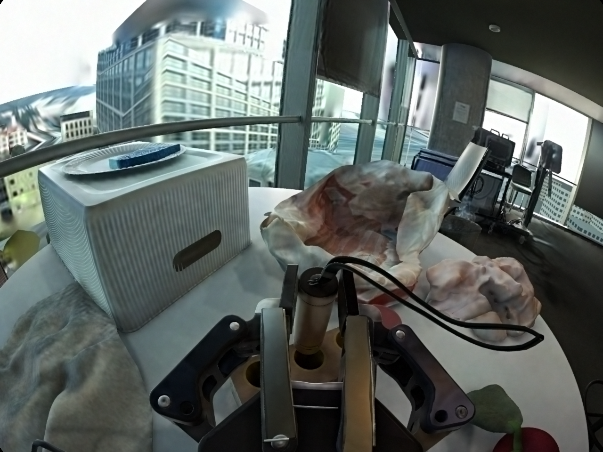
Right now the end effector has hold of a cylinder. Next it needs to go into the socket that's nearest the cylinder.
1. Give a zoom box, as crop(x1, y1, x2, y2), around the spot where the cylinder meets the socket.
crop(240, 260, 380, 400)
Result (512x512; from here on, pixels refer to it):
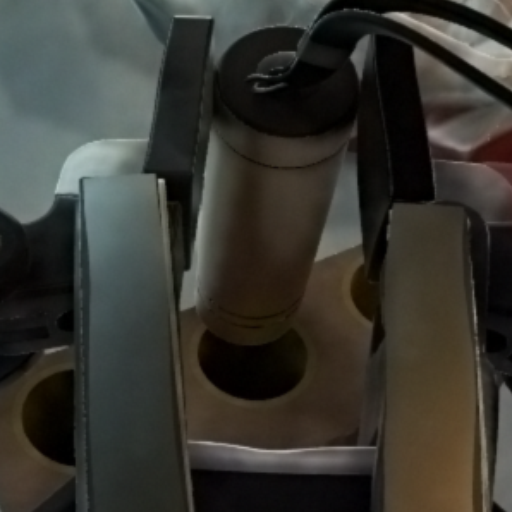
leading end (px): (247, 299)
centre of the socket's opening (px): (253, 354)
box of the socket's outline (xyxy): [197, 312, 308, 400]
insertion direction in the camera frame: [-0.10, 0.89, 0.45]
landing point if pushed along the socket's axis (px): (244, 312)

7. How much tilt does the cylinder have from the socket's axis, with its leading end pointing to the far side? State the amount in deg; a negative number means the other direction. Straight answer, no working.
12

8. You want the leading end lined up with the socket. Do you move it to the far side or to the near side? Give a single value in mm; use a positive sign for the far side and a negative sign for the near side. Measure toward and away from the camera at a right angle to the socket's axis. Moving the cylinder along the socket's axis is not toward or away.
-12.3

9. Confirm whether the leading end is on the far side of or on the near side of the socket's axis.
far side
